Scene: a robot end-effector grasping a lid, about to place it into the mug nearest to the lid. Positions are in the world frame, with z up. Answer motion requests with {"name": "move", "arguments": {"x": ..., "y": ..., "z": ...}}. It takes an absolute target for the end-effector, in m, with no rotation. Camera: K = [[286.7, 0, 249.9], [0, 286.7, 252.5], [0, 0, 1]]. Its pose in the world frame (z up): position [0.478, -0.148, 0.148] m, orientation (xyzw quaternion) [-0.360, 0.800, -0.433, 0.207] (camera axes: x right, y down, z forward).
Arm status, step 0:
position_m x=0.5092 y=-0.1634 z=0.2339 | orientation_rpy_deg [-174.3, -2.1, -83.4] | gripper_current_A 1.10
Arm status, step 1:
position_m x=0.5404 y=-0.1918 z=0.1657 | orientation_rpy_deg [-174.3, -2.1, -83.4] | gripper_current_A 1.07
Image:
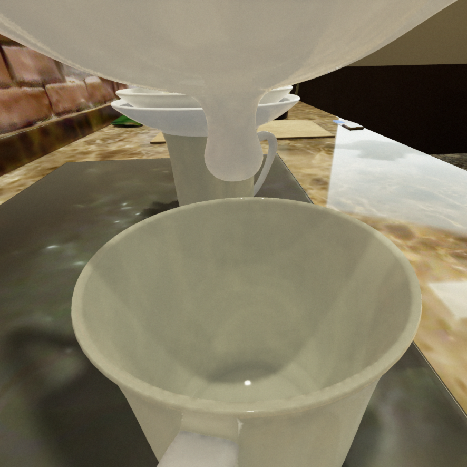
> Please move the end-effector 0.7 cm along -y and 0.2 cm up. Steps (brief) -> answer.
Now at x=0.5404 y=-0.1918 z=0.1657
Move by x=0.0000 y=-0.0070 z=0.0020
x: 0.5404 + 0.0000 = 0.5404
y: -0.1918 - 0.0070 = -0.1988
z: 0.1657 + 0.0020 = 0.1677
Answer: {"name": "move", "arguments": {"x": 0.5404, "y": -0.1988, "z": 0.1677}}
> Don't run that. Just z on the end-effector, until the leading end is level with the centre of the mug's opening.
{"name": "move", "arguments": {"x": 0.5404, "y": -0.1918, "z": 0.1459}}
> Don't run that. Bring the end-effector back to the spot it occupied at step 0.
{"name": "move", "arguments": {"x": 0.5092, "y": -0.1634, "z": 0.2339}}
